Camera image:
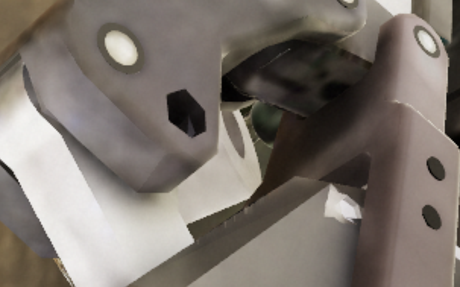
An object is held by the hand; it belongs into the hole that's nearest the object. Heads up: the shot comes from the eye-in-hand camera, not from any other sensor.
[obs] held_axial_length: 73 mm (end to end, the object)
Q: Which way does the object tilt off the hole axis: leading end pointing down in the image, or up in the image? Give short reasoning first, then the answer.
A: Leading end at (264, 131)
10 mm back along its center line: (297, 98)
If it were straight, that would be at (309, 112)
The difference has a component of 17.4 px up in the image
At about 5.04 px/mm, that's 17.4 / 5.04 = 3.5 mm
Its tail end leans asin(3.5 / 10) = 20° that way, so its leading end points down in the image
Answer: down

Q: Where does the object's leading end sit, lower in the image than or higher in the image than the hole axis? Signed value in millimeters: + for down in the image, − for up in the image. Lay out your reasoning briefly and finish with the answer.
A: Leading end at (264, 131), hole at (233, 128)
Gap along the axis ≈ 6.0 mm
Pushed straight in, it lands at (236, 142)
Its miss has a component of 14.7 px down in the image
Scale that way ≈ 4.96 px/mm
Offset = 14.7 / 4.96 = 3.0 mm
Answer: 3.0

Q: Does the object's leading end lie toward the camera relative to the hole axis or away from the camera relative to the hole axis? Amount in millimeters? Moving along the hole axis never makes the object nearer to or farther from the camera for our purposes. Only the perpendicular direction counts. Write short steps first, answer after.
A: Leading end at (264, 131), hole at (233, 128)
Gap along the axis ≈ 6.0 mm
Pushed straight in, it lands at (236, 142)
Its miss has a component of 1.9 px toward the camera
Scale that way ≈ 1.01 px/mm
Offset = 1.9 / 1.01 = 1.9 mm
Answer: 1.9 mm toward

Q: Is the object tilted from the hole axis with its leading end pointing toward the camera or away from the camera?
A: away

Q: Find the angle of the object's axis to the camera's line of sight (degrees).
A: 69

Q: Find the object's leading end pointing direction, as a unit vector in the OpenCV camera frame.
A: [-0.67, 0.69, 0.27]

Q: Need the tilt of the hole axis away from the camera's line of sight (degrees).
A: 78

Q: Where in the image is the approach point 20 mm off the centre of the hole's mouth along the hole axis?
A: (322, 90)

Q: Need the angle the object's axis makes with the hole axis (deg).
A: 24
